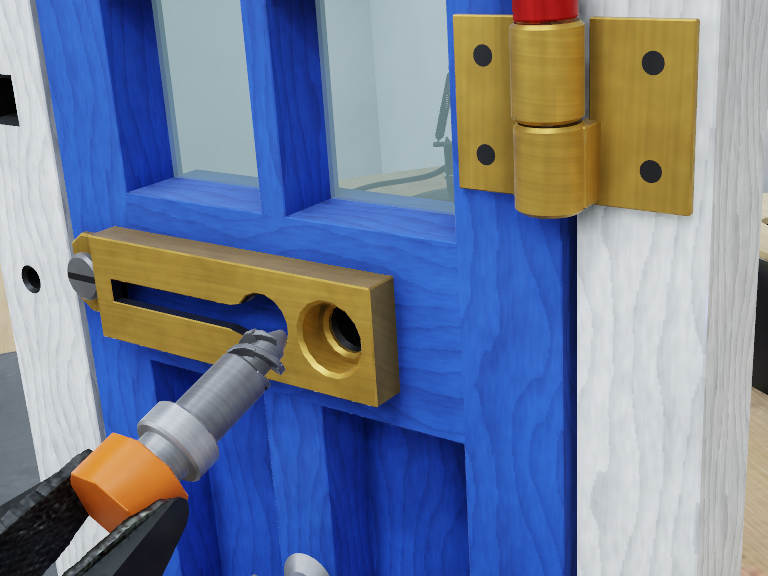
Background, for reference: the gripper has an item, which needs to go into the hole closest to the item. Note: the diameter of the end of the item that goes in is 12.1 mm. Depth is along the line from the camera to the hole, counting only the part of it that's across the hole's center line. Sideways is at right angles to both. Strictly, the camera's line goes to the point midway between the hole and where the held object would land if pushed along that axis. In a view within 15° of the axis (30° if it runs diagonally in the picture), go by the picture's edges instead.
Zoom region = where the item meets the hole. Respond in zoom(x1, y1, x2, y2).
zoom(110, 170, 440, 500)
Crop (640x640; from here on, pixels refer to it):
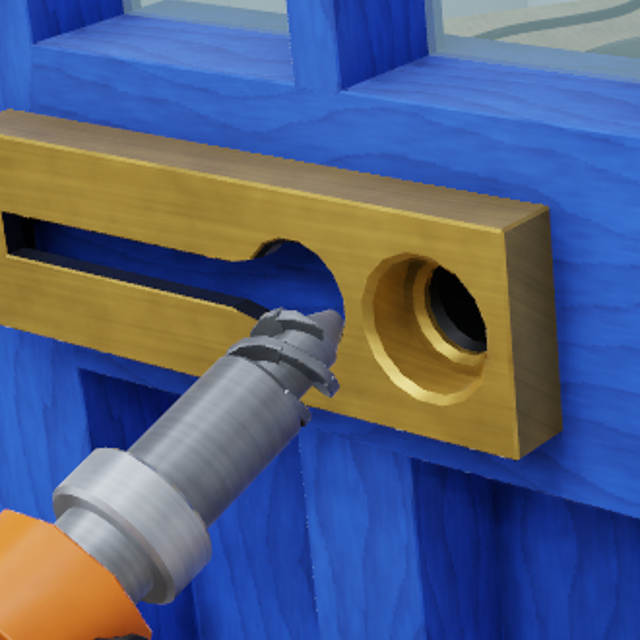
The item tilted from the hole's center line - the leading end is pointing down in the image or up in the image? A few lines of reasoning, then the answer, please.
Leading end at [337, 315]
50 mm back along its center line: [31, 630]
If it were straight, that would be at [2, 491]
The difference has a component of 137.7 px down in the image
At about 10.07 px/mm, that's 137.7 / 10.07 = 13.7 mm
Its rear end leans asin(13.7 / 50) = 16° that way, so its leading end points up in the image
Final answer: Up
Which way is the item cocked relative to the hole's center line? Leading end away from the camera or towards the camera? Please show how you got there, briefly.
If it were straight, the item would be seen about 47° from end-on
It's seen about 63° from end-on
Its rear end leans 63 - 47 = 16° away from the camera, so its leading end points towards the camera
Final answer: Towards
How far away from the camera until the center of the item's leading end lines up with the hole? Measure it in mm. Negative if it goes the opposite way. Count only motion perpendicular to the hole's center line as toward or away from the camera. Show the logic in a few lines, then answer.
Leading end at [337, 315], hole at [425, 328]
Gap along the axis ≈ 18.2 mm
Pushed straight in, it lands at [435, 264]
Its miss has a component of 38.6 px towards the camera
Scale that way ≈ 5.91 px/mm
Offset = 38.6 / 5.91 = 6.5 mm
Final answer: 6.5
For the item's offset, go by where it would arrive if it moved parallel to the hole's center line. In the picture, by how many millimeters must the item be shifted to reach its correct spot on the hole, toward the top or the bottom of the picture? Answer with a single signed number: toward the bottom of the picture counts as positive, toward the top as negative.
+6.3 mm
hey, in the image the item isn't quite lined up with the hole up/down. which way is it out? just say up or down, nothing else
up
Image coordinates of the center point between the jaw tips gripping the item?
[72, 595]
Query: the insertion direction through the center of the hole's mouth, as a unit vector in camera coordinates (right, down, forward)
[0.58, -0.31, 0.75]
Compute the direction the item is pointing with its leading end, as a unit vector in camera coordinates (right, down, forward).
[0.58, -0.62, 0.53]
